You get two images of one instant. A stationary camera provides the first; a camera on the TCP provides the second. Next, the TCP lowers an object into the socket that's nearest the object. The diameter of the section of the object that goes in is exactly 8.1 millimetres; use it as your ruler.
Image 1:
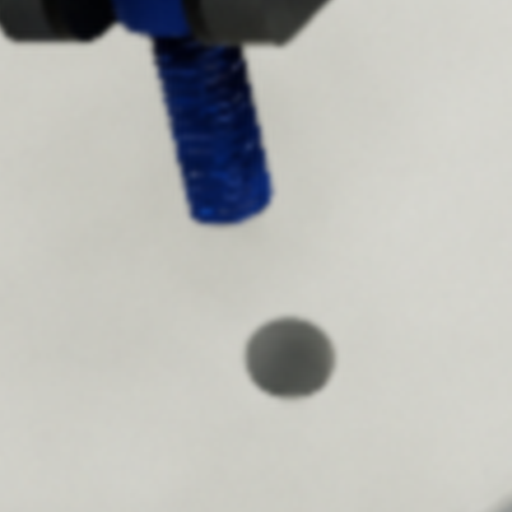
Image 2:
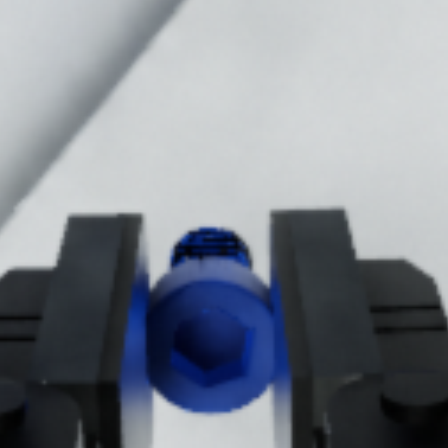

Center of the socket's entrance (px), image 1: (289, 356)
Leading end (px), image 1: (231, 203)
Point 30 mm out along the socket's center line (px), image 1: (279, 158)
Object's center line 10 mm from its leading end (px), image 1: (210, 107)
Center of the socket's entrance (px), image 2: (213, 264)
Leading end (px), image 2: (208, 263)
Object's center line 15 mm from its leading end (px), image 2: (209, 306)
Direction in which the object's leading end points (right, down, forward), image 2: [0.00, -0.13, 0.99]
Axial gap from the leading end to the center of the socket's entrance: 22.2 mm
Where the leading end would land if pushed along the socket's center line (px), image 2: (254, 263)
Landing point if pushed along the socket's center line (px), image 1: (243, 344)
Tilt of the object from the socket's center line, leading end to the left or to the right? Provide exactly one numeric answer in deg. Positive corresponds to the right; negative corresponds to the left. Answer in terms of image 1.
7
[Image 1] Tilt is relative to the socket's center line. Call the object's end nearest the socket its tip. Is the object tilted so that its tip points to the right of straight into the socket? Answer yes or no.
yes
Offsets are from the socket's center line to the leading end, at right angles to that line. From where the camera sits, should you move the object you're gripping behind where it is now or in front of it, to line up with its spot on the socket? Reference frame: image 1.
In front
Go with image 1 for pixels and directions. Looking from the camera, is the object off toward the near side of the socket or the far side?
Far side
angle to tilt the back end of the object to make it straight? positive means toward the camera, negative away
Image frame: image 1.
+20°
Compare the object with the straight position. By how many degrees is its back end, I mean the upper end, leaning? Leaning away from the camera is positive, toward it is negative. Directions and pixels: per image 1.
+20°
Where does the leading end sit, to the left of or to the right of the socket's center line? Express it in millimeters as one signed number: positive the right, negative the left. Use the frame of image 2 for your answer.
4.8
